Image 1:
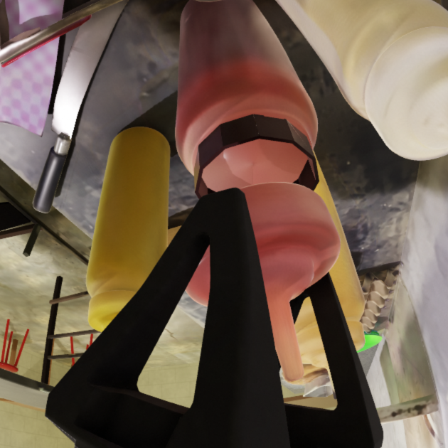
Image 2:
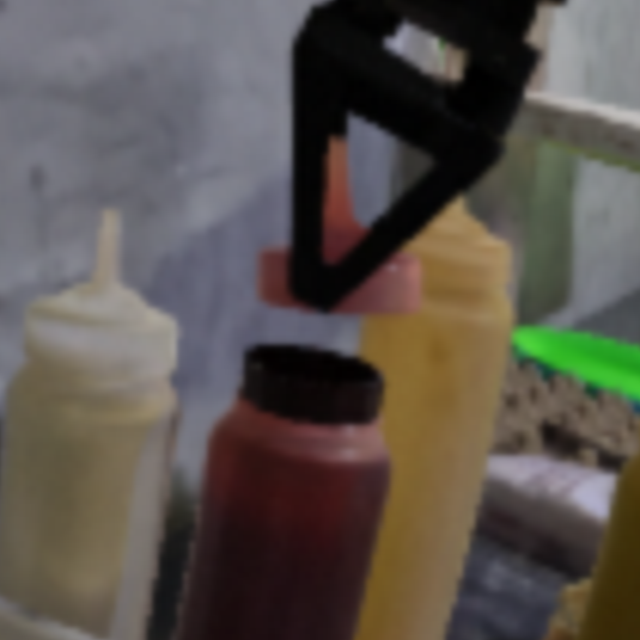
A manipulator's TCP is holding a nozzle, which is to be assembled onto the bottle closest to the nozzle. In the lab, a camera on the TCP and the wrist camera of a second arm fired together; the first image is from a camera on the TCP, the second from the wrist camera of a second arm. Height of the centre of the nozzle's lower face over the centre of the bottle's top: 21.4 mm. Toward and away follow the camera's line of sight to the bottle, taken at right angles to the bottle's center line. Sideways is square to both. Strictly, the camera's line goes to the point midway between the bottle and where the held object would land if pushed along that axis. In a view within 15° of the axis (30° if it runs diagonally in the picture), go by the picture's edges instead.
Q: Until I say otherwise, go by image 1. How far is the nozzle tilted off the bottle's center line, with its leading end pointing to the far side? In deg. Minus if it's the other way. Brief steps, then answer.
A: If it were straight, the nozzle would be seen about 55° from end-on
It's seen about 54° from end-on
Its tail end leans 55 - 54 = 1° to the near side, so its leading end points to the far side
=> 1
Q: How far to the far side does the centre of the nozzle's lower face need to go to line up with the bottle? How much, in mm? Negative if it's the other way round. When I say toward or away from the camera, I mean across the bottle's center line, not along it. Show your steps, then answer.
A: Image 1: leading end at (253, 235), bottle at (258, 186)
Image 2: leading end at (338, 304), bottle at (313, 363)
Let g be the gap along the axis, d the offset away from image 1's camera, and s the offset to the right in image 1
s ≈ -5.4 mm
In image 1 it looks 17.2 mm out along the axis: 0.73 g + 0.68 d + 0.02 s = 17.2
In image 2 it looks 20.6 mm out along the axis: 0.97 g + 0.2 d + 0.13 s = 20.6
Solving: g = 21.5 mm, d = 2.4 mm
=> -2.4
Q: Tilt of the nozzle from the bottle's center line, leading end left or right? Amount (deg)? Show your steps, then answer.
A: Leading end at (253, 235)
50 mm back along its center line: (290, 367)
If it were straight, that would be at (271, 372)
The difference has a component of 19.9 px right
At about 3.38 px/mm, that's 19.9 / 3.38 = 5.9 mm
Its tail end leans asin(5.9 / 50) = 7° that way, so its leading end points left
=> 7° left
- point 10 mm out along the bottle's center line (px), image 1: (262, 205)
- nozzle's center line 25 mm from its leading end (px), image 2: (340, 227)
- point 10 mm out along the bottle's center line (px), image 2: (317, 334)
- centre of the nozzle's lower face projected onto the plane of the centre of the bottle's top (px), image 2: (330, 367)
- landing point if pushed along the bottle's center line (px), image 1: (246, 192)
